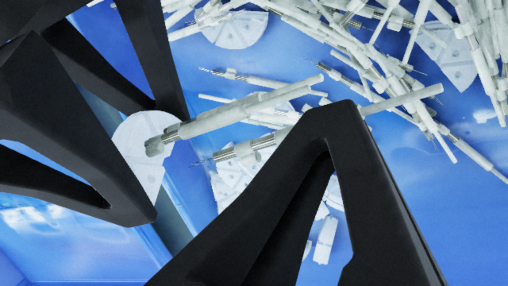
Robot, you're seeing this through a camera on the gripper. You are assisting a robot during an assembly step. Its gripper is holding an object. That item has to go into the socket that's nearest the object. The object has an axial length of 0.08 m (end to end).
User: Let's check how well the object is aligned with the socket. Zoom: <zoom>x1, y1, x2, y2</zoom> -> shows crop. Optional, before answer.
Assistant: <zoom>120, 110, 280, 270</zoom>
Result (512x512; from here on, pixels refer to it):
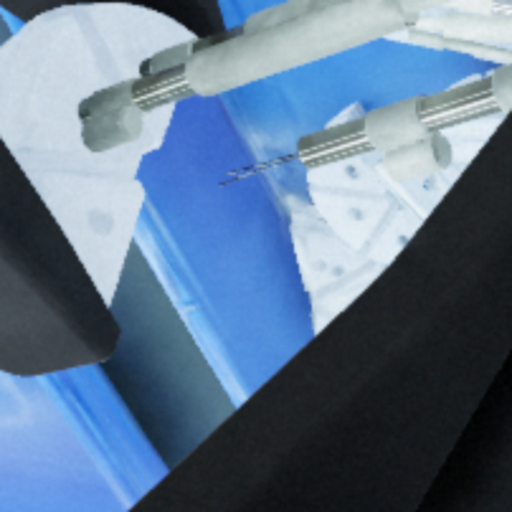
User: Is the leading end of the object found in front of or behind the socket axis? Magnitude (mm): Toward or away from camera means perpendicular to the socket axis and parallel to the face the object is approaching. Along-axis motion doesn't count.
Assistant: Behind, 1.6 mm
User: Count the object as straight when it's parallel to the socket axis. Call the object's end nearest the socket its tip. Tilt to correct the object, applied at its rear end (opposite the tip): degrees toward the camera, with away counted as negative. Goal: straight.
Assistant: 4°
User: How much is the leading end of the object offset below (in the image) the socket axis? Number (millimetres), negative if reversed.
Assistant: -0.4
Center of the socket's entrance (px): (99, 219)
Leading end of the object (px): (222, 179)
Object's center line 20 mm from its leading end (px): (386, 129)
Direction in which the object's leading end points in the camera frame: [-0.84, 0.26, 0.47]
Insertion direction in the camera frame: [-0.81, 0.24, 0.53]
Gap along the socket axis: 16.3 mm
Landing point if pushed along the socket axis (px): (108, 213)
